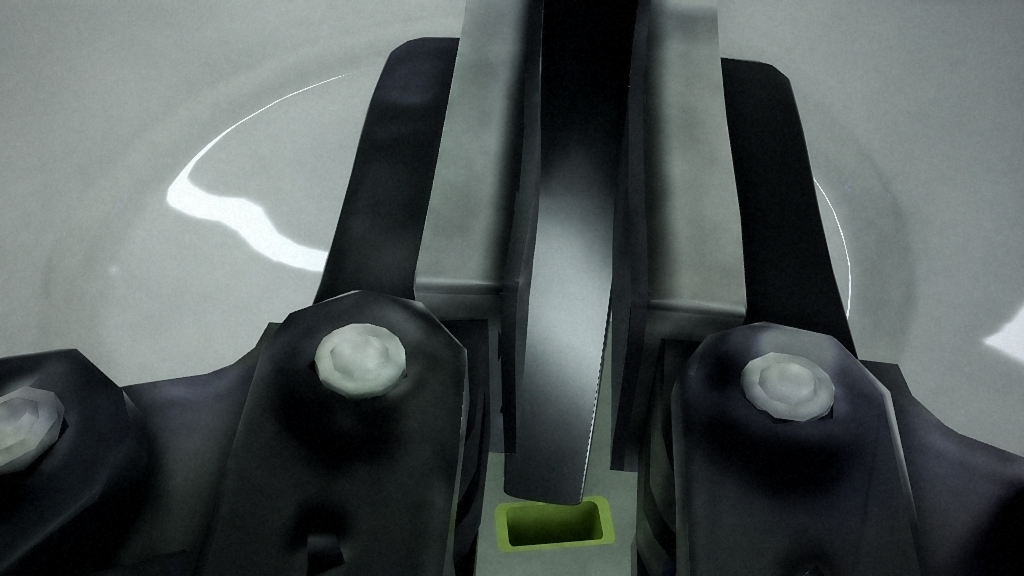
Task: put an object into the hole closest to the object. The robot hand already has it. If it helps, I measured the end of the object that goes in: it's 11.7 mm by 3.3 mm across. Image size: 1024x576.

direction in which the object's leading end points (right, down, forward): [-0.03, 0.76, 0.65]
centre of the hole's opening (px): (554, 523)
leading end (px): (543, 493)
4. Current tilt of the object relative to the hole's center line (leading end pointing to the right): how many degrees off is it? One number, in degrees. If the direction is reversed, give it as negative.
-0.9
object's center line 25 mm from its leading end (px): (554, 370)
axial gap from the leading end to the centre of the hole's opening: 23.7 mm
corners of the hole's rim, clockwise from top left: (505, 507), (596, 500), (604, 539), (509, 546)
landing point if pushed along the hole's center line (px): (538, 574)
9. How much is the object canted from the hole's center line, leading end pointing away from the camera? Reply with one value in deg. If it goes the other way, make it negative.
-4.1
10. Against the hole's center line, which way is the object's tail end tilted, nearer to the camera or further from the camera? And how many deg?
4.1 deg further
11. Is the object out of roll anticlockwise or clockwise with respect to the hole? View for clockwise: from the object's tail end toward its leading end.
clockwise
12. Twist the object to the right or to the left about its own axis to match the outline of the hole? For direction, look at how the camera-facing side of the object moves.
right
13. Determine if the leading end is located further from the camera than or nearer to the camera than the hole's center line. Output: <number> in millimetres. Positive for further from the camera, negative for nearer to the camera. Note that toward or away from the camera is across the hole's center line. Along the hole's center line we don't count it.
-9.5
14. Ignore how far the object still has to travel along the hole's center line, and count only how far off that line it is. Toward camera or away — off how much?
9.5 mm toward the camera.
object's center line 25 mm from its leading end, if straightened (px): (550, 381)
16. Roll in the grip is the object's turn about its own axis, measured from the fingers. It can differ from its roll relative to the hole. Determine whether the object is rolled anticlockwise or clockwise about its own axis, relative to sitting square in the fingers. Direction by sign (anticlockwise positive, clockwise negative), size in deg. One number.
-4.5
